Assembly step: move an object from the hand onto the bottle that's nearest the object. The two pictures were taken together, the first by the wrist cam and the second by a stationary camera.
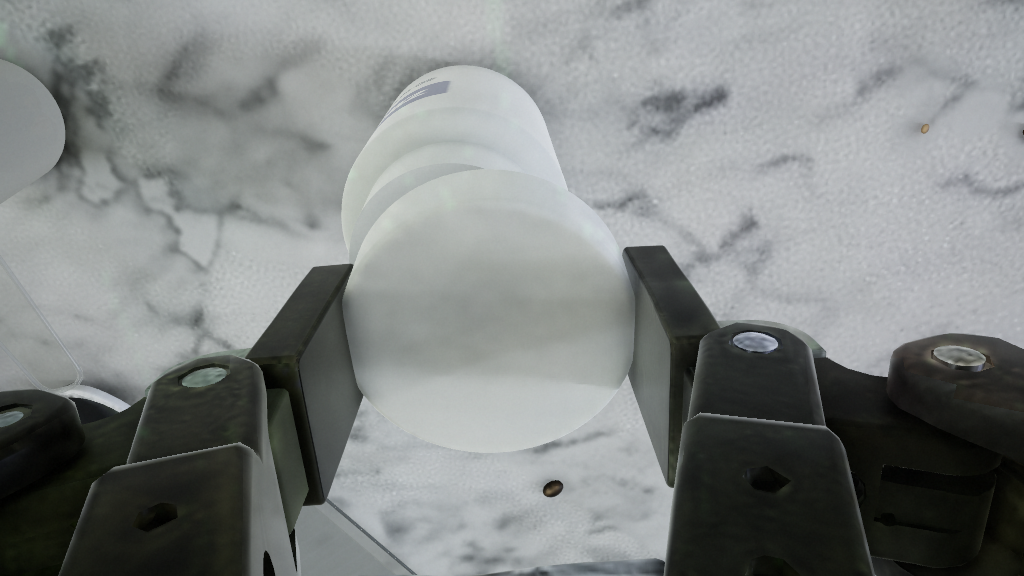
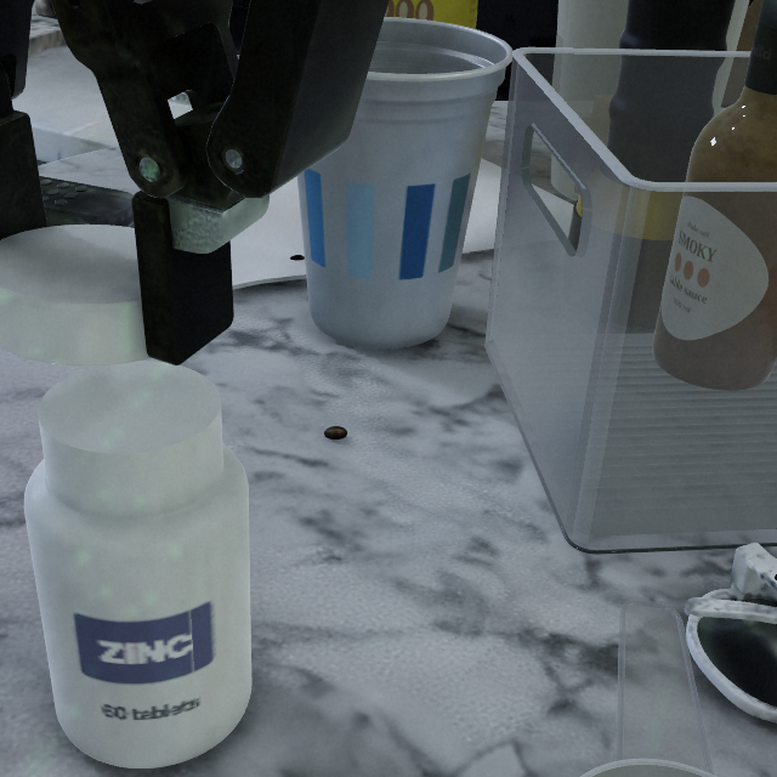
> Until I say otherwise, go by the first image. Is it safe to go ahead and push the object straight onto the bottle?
Not yet. Swing the object's rear end 4.0° towards the camera, pivoting on its leading end. Move the object 0.0072 m left and 0.0023 m away from the camera. Then slide it straight on.
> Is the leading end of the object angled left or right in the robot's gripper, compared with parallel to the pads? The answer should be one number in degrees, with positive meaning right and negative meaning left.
0.2
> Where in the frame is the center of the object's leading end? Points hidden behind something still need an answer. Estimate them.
[490, 298]
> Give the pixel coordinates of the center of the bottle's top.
[452, 263]
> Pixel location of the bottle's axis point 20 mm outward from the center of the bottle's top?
[448, 308]
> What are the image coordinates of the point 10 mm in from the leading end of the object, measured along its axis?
[490, 329]
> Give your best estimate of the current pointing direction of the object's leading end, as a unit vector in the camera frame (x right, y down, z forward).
[-0.02, -0.48, 0.88]
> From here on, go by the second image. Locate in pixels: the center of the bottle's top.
[130, 403]
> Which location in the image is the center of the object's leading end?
[93, 318]
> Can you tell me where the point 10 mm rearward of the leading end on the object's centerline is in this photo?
[91, 275]
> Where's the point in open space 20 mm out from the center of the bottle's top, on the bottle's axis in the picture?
[124, 325]
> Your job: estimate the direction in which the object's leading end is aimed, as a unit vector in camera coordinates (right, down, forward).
[-0.09, 0.88, 0.46]
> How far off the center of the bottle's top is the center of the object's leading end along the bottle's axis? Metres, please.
0.0203 m
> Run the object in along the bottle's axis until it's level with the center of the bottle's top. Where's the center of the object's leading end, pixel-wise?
[101, 396]
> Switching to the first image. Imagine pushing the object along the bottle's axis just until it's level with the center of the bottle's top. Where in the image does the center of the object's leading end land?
[489, 254]
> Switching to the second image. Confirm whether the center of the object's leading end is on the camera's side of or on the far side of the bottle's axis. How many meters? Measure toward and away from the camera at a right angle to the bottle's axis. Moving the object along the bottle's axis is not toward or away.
Far side, 0.0040 m
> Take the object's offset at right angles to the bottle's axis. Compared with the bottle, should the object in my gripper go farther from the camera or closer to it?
It should go closer to the camera.
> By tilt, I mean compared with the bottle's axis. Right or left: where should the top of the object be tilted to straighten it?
left
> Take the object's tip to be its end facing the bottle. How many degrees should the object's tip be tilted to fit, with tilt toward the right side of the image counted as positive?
3.3°
